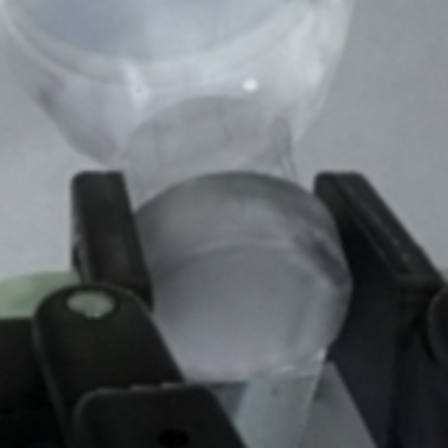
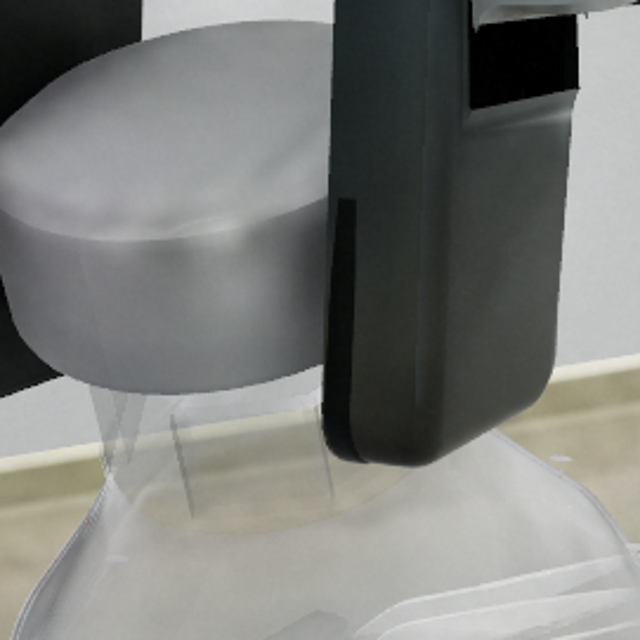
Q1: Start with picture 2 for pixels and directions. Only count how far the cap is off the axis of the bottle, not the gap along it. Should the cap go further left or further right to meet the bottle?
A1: right
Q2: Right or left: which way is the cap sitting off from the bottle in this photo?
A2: left
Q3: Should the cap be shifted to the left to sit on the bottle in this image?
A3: No
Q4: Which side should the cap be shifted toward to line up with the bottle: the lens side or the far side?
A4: the far side
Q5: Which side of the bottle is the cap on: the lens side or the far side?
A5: the lens side
